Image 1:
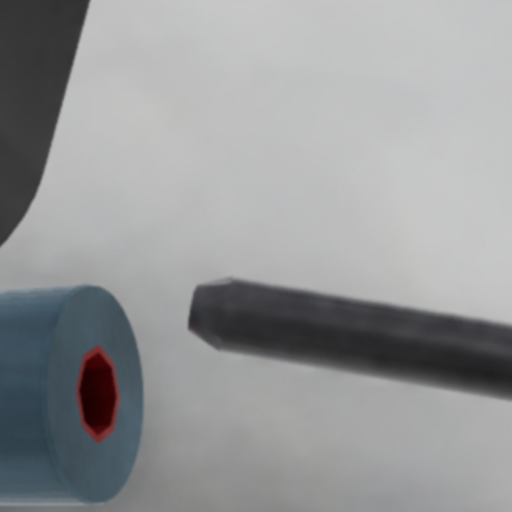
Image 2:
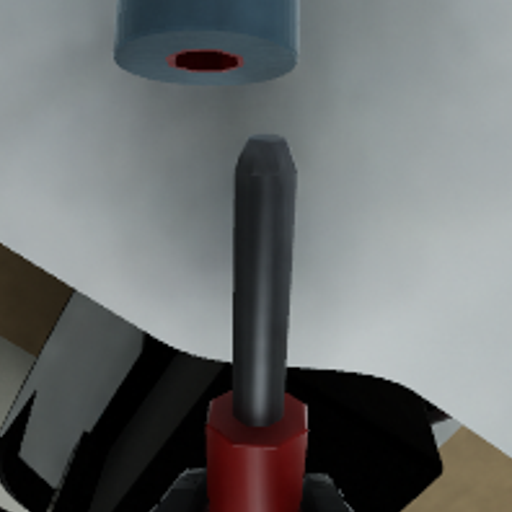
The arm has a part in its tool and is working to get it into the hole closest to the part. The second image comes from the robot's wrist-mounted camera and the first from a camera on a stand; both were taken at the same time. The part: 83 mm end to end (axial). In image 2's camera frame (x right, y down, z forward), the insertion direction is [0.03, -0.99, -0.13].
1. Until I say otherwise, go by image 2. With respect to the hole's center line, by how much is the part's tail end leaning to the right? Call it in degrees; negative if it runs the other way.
1
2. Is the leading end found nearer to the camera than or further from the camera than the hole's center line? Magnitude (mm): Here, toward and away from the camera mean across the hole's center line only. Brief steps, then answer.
Image 2: leading end at (266, 137), hole at (205, 61)
Image 1: leading end at (191, 307), hole at (98, 393)
Let g be the gap along the axis, d the offset away from image 2's camera, and s the offset to the right in image 2
s ≈ 8.4 mm
In image 2 it looks 9.5 mm out along the axis: 0.95 g + 0.31 d - 0.02 s = 9.5
In image 1 it looks -9.3 mm across the axis (down is positive): 0.53 d - 0.85 s = -9.3
Solving: g = 11.5 mm, d = -4.1 mm
Answer: nearer, 4.1 mm
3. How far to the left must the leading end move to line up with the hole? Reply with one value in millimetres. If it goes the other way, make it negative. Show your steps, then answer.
Leading end at (266, 137), hole at (205, 61)
Gap along the axis ≈ 11.4 mm
Pushed straight in, it lands at (268, 54)
Its miss has a component of 63.5 px to the right
Scale that way ≈ 7.54 px/mm
Offset = 63.5 / 7.54 = 8.4 mm
Answer: 8.4
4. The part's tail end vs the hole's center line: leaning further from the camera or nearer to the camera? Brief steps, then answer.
If it were straight, the part would be seen about 79° from end-on
It's seen about 103° from end-on
Its tail end leans 103 - 79 = 24° further from the camera, so its leading end points nearer to the camera
Answer: further
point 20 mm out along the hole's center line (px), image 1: (262, 388)
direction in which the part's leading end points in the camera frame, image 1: [-0.98, -0.17, 0.08]
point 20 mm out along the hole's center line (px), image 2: (200, 204)
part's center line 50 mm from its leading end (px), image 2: (256, 443)
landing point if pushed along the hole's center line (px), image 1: (99, 312)
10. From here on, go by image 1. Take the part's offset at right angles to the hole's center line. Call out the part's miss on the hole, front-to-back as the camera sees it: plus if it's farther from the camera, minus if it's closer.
+1.3 mm
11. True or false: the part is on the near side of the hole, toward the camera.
False
